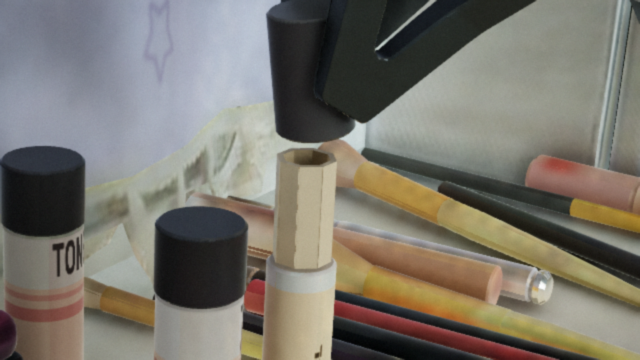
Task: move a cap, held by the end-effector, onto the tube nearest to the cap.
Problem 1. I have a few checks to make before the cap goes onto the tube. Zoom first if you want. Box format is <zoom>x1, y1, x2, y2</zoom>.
<zoom>180, 0, 440, 260</zoom>
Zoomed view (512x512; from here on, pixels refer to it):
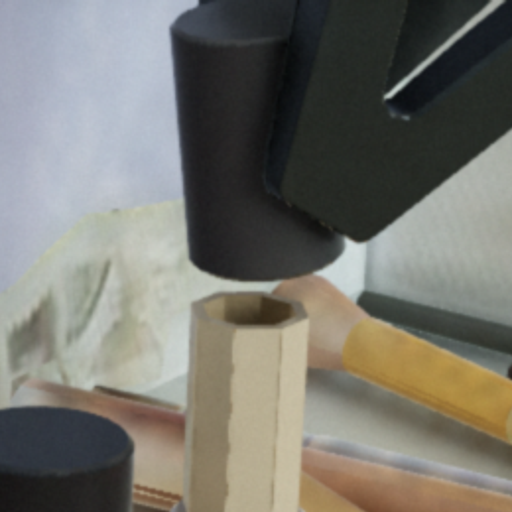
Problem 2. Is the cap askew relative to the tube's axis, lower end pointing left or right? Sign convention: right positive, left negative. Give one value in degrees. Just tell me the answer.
7
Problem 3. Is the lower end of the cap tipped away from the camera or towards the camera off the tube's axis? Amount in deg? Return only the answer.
away, 3°
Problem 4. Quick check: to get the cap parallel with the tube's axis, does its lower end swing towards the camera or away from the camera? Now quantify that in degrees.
towards, 3°
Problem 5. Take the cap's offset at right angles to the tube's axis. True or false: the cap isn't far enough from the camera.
False
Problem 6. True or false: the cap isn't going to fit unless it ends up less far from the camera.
True
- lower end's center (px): (267, 255)
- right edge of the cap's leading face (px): (346, 250)
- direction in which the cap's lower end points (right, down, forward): [0.07, 0.92, 0.39]
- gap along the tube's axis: 6 mm
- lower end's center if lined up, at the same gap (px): (252, 257)
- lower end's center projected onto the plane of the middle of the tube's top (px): (264, 307)
